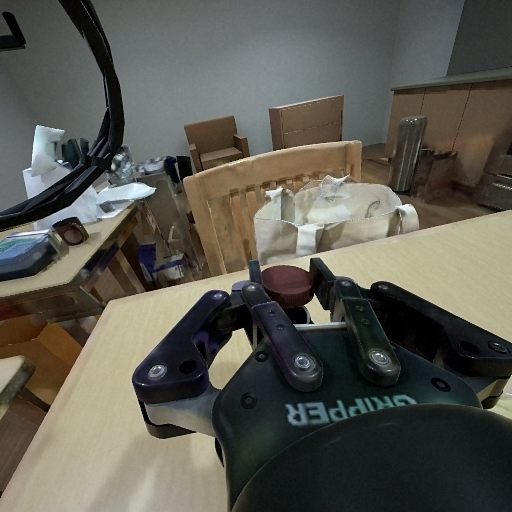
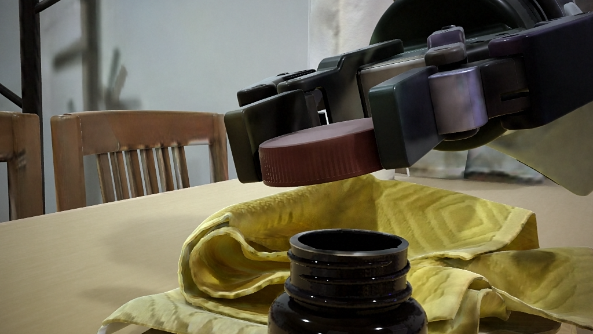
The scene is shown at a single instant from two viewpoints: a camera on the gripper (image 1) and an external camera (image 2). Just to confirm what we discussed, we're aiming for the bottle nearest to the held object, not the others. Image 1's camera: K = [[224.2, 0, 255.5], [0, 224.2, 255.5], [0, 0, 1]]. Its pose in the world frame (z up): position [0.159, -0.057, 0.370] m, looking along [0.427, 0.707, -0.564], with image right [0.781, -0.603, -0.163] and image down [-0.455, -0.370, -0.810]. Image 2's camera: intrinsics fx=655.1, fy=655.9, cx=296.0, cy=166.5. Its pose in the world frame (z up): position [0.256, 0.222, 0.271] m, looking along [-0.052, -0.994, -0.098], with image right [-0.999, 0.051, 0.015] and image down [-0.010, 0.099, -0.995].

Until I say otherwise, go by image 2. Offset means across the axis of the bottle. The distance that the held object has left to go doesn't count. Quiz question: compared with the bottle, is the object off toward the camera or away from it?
Toward it
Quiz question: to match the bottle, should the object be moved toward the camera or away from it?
Away from it
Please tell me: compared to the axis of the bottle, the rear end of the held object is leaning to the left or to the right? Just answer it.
Left
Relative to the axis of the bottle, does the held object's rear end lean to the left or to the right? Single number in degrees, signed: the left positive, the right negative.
+12
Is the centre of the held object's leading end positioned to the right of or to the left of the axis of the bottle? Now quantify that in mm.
Left, 4.4 mm
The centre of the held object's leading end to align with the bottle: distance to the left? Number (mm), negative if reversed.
-4.4
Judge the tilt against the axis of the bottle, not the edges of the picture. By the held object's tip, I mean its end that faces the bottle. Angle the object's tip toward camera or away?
toward
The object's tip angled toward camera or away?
away
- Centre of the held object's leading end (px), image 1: (285, 290)
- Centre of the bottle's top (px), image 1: (286, 316)
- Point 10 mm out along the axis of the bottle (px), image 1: (285, 307)
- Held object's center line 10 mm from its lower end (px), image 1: (285, 278)
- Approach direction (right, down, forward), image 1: [0.16, 0.81, 0.56]
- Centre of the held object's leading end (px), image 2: (335, 168)
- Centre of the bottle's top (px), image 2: (348, 239)
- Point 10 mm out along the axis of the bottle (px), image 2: (349, 206)
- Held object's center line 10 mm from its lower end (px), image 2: (328, 133)
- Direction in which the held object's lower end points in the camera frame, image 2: [0.20, 0.97, 0.15]
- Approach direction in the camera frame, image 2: [-0.02, 1.00, 0.10]
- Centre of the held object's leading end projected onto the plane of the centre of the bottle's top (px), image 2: (333, 242)
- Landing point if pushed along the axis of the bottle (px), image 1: (287, 309)
